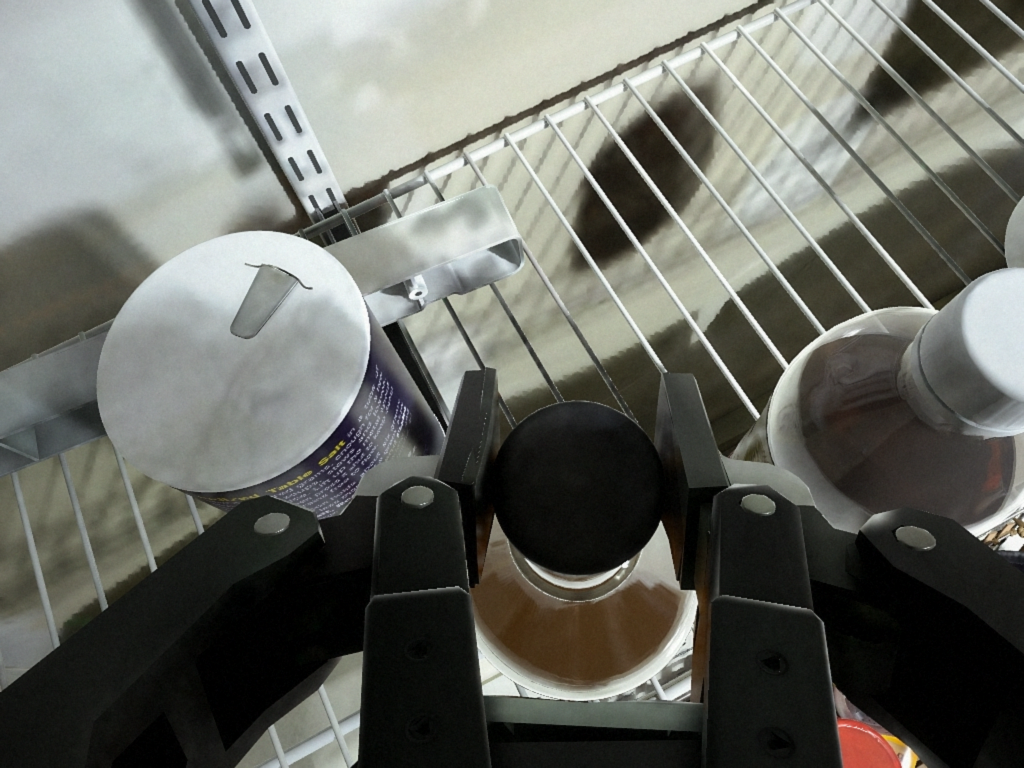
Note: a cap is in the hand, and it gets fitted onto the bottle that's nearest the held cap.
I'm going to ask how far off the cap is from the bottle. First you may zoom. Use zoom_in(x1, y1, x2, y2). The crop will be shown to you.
zoom_in(460, 360, 720, 620)
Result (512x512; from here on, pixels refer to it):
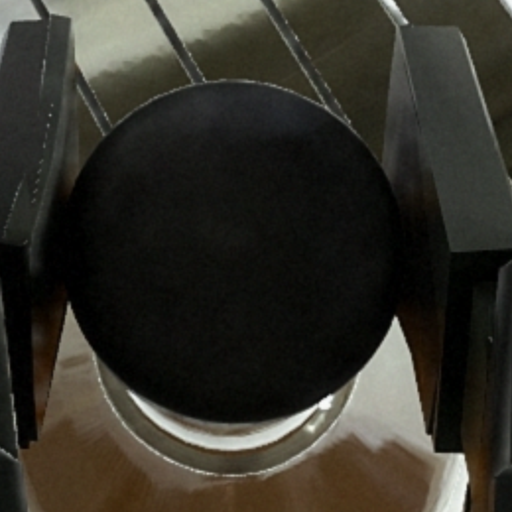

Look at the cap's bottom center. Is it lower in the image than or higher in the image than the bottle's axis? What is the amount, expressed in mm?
Higher, 2.1 mm

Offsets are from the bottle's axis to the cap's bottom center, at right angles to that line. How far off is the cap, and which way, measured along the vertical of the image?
2.1 mm toward the top

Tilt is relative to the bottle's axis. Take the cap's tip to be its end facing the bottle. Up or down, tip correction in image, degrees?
Down 7°
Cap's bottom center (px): (229, 260)
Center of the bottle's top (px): (227, 313)
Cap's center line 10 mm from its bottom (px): (232, 247)
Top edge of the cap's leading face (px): (224, 102)
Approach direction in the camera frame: [0.08, 0.37, 0.93]
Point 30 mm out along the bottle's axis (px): (227, 239)
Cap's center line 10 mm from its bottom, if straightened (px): (229, 233)
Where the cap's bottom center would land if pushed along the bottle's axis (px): (229, 292)
